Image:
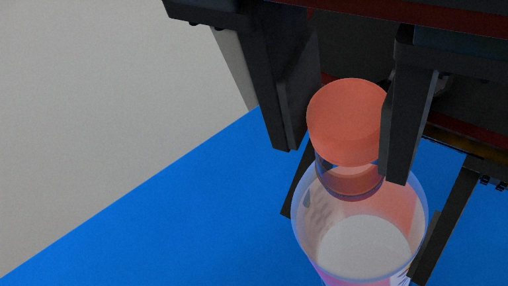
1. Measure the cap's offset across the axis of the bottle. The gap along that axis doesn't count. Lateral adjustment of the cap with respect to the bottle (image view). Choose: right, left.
Left
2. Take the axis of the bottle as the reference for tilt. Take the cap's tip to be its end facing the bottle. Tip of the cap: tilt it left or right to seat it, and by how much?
Right by 2.1°
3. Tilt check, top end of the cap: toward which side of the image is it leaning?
Right
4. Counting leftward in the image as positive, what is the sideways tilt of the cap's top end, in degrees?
-2.1°
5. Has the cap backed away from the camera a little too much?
Yes
